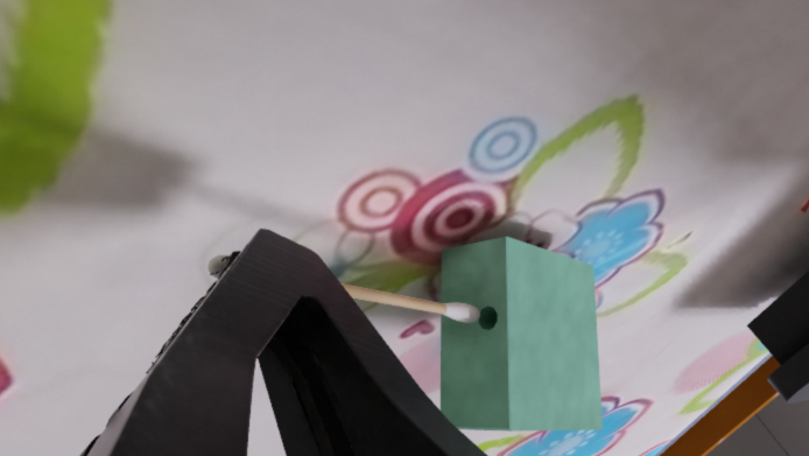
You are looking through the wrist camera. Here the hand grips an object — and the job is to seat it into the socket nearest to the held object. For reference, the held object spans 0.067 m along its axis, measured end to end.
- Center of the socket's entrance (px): (487, 318)
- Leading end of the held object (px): (477, 315)
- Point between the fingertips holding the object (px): (270, 272)
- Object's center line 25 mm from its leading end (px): (399, 300)
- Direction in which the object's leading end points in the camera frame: [0.66, 0.22, 0.72]
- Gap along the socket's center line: 0.2 mm
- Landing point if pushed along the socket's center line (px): (478, 315)
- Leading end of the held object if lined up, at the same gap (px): (487, 318)
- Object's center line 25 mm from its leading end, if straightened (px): (398, 300)

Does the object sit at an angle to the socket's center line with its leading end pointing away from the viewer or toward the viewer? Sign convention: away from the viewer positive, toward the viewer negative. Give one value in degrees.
1

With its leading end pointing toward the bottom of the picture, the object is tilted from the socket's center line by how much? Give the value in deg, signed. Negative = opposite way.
0

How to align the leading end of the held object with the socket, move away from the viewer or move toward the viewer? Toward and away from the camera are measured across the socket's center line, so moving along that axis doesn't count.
Toward

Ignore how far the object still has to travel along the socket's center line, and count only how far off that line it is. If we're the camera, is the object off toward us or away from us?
away from us
